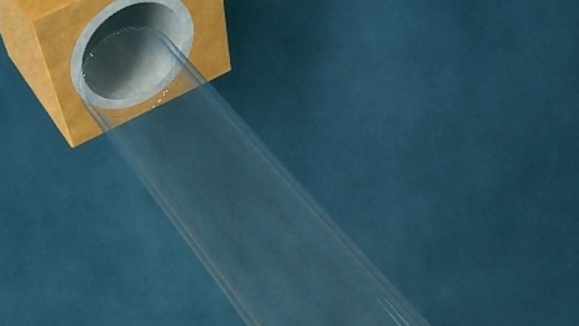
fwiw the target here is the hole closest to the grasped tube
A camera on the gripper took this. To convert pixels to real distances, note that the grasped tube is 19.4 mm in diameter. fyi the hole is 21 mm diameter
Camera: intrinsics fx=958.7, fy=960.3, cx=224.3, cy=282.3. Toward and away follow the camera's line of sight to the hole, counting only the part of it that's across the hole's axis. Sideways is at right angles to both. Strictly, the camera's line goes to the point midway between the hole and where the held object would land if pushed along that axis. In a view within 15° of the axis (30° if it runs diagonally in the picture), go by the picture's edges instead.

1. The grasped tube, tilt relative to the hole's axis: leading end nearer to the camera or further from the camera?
Further
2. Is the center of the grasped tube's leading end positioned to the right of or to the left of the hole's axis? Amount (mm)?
Left, 3.3 mm
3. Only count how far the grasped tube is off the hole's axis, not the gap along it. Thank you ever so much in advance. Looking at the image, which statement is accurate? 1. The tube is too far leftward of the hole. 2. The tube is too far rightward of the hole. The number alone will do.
1
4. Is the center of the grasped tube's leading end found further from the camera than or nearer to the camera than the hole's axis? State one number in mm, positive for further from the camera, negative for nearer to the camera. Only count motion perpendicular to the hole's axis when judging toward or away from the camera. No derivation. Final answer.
-2.3
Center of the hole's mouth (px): (133, 52)
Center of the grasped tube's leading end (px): (127, 74)
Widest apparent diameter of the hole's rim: 114 px
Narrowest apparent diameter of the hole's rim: 82 px
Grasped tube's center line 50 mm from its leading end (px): (269, 246)
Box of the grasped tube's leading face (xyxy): [77, 24, 175, 120]
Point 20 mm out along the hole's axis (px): (186, 118)
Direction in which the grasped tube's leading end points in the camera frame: [-0.48, -0.64, 0.60]
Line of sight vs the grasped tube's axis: 40°
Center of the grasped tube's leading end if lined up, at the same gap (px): (147, 69)
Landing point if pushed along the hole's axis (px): (114, 56)
